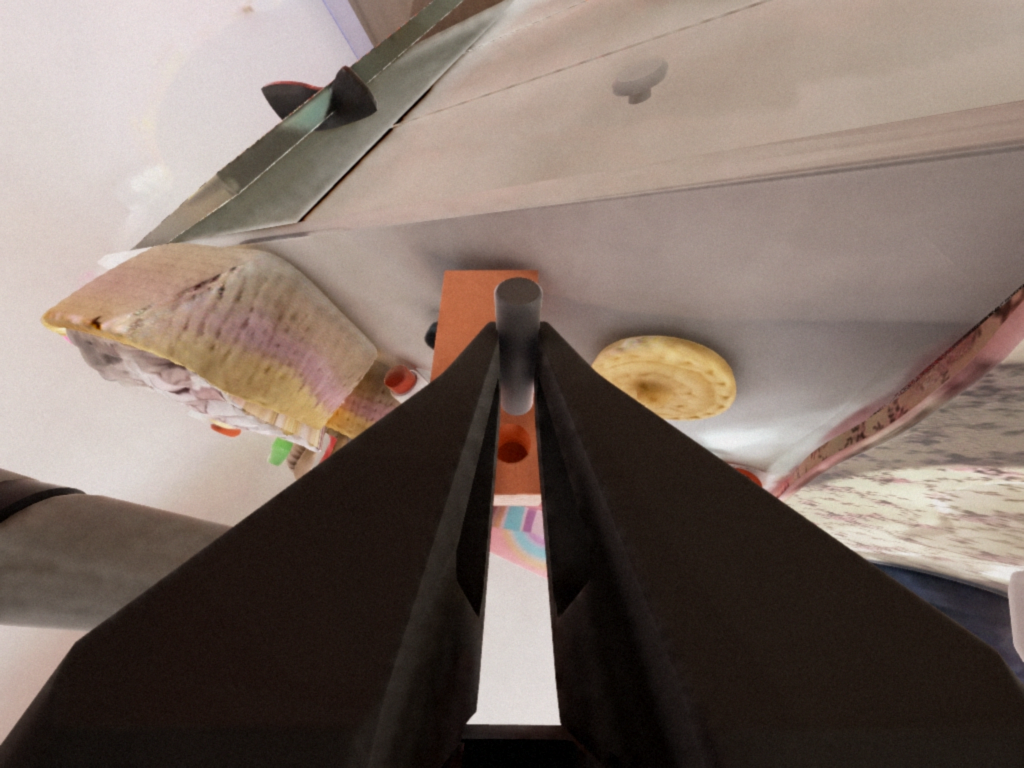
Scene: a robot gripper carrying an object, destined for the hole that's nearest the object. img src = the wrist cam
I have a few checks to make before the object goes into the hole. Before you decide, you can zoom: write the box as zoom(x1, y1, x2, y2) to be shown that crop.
zoom(440, 270, 650, 480)
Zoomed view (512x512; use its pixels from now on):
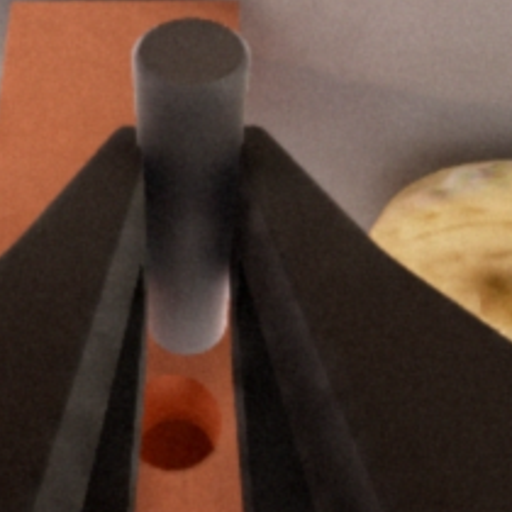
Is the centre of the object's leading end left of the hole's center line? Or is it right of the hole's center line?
right
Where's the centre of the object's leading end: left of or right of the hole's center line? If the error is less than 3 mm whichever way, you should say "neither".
neither
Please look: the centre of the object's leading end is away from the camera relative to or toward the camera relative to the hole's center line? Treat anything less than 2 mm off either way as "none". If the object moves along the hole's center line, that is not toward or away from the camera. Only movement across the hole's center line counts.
away
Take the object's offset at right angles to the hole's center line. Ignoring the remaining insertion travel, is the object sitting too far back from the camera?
Yes.
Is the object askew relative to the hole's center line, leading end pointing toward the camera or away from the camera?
toward
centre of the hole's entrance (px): (173, 421)
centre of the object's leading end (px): (186, 327)
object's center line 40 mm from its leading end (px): (190, 91)
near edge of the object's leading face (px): (187, 360)
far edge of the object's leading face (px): (185, 295)
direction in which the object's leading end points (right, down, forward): [0.00, 0.58, 0.81]
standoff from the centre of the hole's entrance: 23.9 mm
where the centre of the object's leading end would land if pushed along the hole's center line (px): (186, 382)
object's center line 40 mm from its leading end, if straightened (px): (186, 152)
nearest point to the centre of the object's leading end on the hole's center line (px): (170, 372)
